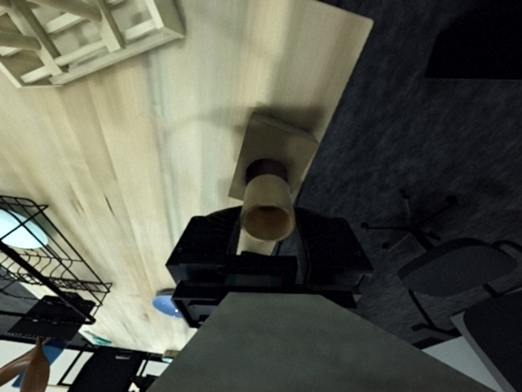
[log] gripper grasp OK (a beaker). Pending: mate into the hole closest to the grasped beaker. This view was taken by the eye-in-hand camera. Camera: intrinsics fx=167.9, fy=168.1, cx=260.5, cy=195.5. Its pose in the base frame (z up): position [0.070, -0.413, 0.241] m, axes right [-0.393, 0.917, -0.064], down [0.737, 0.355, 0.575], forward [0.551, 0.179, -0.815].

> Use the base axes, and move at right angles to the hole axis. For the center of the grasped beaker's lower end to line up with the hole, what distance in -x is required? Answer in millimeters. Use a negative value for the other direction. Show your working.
Move right ≈ -3.3 mm, along [-0.36, 0.93, 0.00]
Move away from the camera ≈ -12.4 mm, along [0.93, 0.36, 0.00]
x: -3.3 × -0.36 + -12.4 × 0.93 = -10.3 mm
So: 10.3
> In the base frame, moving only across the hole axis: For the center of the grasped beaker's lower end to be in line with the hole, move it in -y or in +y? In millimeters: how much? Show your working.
Move right ≈ -3.3 mm, along [-0.36, 0.93, 0.00]
Move away from the camera ≈ -12.4 mm, along [0.93, 0.36, 0.00]
y: -3.3 × 0.93 + -12.4 × 0.36 = -7.5 mm
So: -y, 7.5 mm
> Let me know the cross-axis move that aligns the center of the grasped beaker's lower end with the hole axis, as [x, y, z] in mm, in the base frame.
[-10.4, -7.5, 0.0]
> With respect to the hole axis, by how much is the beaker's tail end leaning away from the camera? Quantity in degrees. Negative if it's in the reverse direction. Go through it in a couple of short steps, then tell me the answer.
Leading end at x=267, y=193
50 mm back along its center line: x=267, y=220
If it were straight, that would be at x=266, y=219
The difference has a component of 0.1 px away from the camera
At about 0.68 px/mm, that's 0.1 / 0.68 = 0.1 mm
Its tail end leans asin(0.1 / 50) = 0° that way
So: 0
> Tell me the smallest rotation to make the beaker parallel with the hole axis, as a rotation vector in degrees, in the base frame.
[2, 0, 0]
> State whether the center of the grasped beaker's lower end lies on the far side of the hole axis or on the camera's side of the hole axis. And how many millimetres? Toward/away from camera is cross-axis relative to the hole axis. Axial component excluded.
Far side, 12.4 mm
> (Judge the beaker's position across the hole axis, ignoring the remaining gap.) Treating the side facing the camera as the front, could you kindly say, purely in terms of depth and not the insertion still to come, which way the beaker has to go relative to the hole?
Toward the front
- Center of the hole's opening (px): x=266, y=178
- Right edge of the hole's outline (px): x=287, y=180
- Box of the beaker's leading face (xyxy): [245, 174, 289, 210]
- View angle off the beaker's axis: 35°
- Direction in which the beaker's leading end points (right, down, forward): [0.04, -0.58, 0.81]
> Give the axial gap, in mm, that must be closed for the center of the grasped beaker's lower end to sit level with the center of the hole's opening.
Can't tell exactly from this far: probably 0 to 22 mm. A closer look would help.
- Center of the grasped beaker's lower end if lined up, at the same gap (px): x=265, y=185
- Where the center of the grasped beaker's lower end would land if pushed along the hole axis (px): x=268, y=186
